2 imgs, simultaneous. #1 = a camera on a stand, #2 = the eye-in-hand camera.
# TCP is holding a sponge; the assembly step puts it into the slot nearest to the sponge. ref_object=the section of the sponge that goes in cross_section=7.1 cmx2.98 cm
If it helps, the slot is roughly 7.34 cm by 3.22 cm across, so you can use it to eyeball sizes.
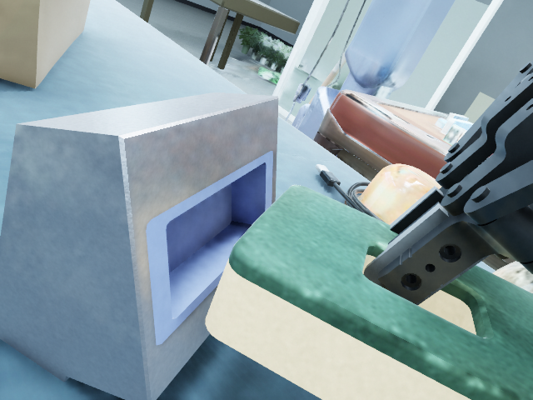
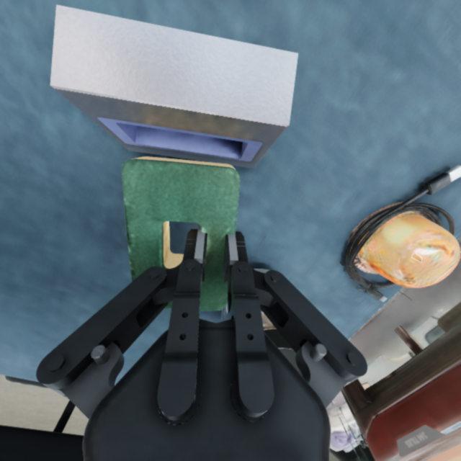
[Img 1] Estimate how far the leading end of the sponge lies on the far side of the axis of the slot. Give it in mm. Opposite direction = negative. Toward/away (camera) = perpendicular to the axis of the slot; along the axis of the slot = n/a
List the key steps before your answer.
Img 1: leading end at (253, 240), slot at (227, 227)
Img 2: leading end at (185, 161), slot at (186, 143)
Let g be the gap along the axis, d the offset away from img 1's camera, and s the offset downward in img 1
s ≈ 3.1 mm
In img 1 it looks 10.1 mm out along the axis: 0.91 g + 0.42 d = 10.1
In img 2 it looks 0.5 mm across the axis (right is positive): 0.95 d - 0.32 s = 0.5
Solving: g = 10.4 mm, d = 1.6 mm
Final answer: 1.6
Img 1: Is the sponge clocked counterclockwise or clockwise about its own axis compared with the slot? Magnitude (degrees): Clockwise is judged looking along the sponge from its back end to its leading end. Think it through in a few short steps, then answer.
Across its leading end, its midline runs from (241, 272) to (267, 206)
Matched to the slot, that would run from (241, 271) to (267, 206)
So it's rolled about 1° clockwise
Final answer: clockwise, 1 deg
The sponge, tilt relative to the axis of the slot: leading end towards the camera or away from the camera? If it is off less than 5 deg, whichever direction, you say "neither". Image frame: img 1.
towards
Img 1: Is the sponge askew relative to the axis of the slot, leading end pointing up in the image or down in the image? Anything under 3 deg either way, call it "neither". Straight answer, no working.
up
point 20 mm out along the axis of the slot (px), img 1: (279, 236)
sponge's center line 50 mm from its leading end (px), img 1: (383, 306)
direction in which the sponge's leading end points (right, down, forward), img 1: [-0.89, -0.43, 0.18]
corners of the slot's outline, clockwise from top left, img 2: (114, 122), (248, 142), (240, 158), (135, 143)
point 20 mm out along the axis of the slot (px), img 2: (183, 175)
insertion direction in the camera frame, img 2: [0.12, -0.99, -0.04]
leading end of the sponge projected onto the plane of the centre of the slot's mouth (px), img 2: (187, 145)
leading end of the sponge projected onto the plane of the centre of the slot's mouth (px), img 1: (228, 235)
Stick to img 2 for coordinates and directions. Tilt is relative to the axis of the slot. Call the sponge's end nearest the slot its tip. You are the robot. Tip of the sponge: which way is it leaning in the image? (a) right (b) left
b
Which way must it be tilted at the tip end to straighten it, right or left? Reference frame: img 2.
right
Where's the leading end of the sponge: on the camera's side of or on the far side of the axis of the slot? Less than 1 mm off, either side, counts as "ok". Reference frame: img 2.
far side
